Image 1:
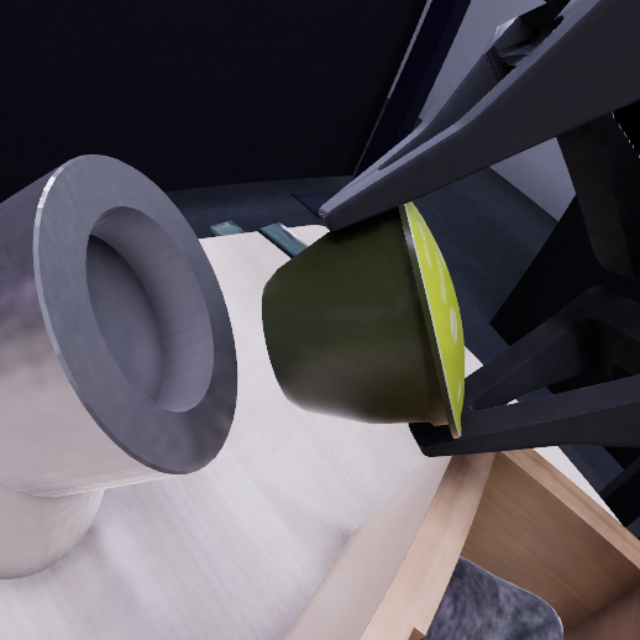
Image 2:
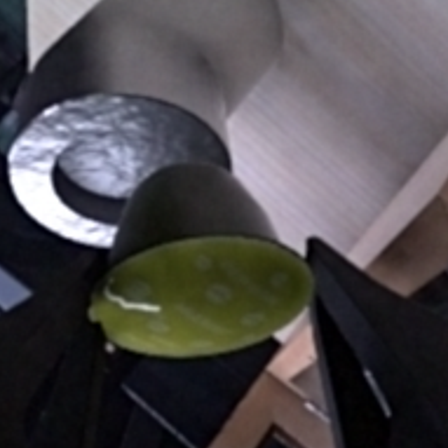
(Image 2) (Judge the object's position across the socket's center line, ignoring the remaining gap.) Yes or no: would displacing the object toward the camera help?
No
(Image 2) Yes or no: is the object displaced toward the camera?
Yes
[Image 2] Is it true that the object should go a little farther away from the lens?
Yes
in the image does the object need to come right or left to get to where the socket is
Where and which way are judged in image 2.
left
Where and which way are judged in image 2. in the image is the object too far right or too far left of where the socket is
too far right
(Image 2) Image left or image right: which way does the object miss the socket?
Image right
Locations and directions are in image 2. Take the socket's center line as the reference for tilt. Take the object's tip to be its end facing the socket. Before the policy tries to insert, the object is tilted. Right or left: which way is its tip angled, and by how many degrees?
Left, 4 degrees
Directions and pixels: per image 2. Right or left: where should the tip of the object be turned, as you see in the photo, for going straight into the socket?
right
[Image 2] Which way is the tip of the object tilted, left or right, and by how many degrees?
Left, 4 degrees
